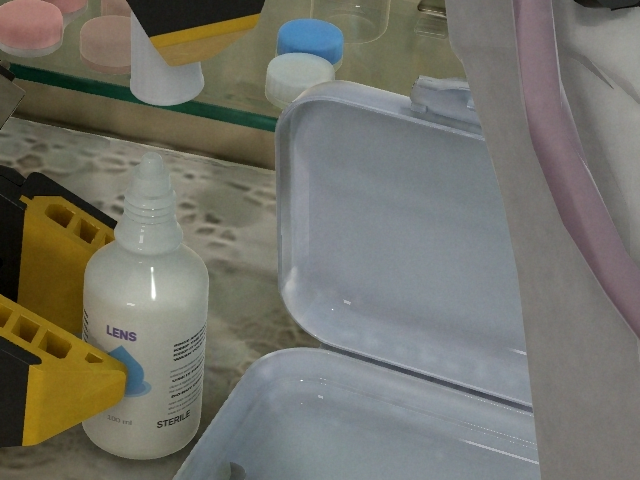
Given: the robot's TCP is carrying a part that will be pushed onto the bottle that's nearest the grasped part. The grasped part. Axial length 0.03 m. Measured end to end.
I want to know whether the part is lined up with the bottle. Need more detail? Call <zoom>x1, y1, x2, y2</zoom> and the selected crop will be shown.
<zoom>90, 10, 260, 180</zoom>
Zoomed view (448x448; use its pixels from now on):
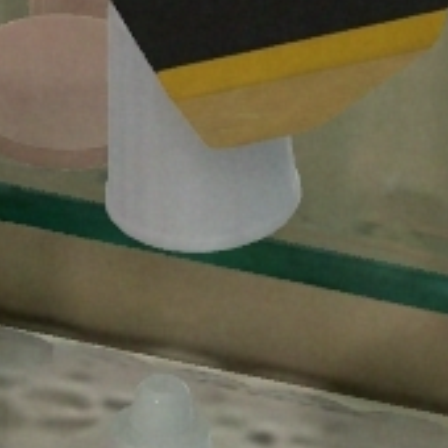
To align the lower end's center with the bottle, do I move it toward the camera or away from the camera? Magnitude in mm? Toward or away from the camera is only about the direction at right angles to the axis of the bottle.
0.1 mm toward
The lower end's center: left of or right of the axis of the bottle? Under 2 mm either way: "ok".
right
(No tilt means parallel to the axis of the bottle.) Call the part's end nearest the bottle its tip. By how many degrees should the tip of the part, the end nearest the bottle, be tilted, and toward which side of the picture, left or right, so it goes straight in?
5° to the left
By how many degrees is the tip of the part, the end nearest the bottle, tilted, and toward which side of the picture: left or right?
5° to the right
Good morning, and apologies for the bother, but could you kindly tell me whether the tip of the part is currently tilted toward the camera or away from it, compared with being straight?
Away
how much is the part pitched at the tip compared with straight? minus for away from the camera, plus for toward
-3°
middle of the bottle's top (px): (163, 383)
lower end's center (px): (203, 199)
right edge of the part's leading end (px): (301, 196)
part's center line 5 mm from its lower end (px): (201, 166)
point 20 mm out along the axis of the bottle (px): (168, 250)
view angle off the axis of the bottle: 58°
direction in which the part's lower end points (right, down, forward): [0.02, 0.79, 0.61]
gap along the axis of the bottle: 27.6 mm
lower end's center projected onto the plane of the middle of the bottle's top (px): (196, 384)
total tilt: 6°
